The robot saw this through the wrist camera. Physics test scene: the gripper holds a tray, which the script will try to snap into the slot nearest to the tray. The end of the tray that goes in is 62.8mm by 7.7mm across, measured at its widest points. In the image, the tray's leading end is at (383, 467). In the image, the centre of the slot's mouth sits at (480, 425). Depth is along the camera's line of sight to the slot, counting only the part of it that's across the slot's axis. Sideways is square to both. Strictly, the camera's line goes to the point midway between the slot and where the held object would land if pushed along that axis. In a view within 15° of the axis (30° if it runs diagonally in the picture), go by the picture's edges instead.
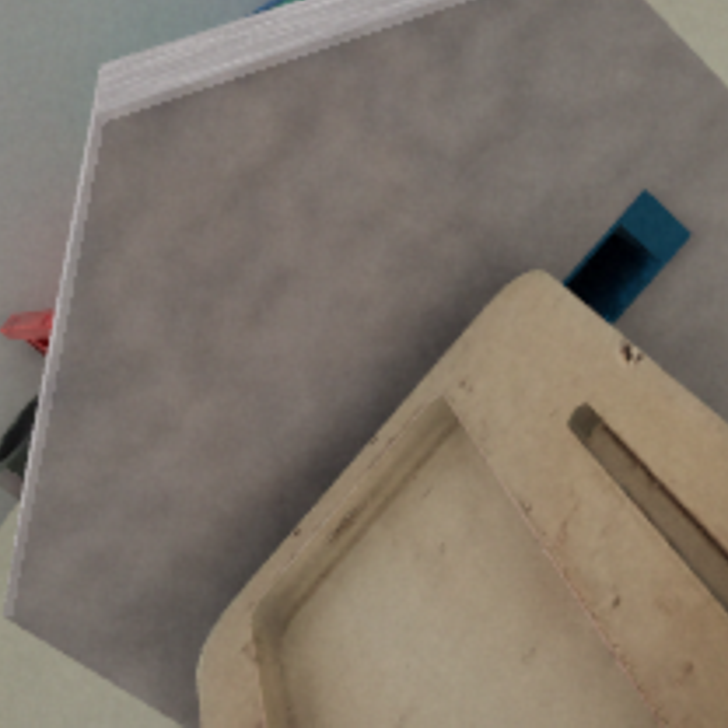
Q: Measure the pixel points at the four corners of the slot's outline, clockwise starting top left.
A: (620, 223), (661, 262), (341, 625), (294, 592)

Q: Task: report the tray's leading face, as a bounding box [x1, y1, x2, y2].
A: [207, 273, 556, 659]

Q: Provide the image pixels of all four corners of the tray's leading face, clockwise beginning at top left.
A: (513, 273), (556, 310), (255, 659), (207, 628)

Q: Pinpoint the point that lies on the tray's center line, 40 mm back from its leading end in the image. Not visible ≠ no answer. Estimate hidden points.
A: (469, 657)

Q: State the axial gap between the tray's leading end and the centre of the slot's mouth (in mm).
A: 5 mm

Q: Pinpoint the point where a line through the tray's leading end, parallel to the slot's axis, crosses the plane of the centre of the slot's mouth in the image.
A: (375, 450)

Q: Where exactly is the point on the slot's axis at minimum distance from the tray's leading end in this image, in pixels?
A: (491, 441)

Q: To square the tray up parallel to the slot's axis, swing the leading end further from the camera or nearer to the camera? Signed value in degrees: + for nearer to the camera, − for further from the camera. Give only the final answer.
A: 1

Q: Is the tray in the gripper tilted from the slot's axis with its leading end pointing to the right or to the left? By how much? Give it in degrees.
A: 0°
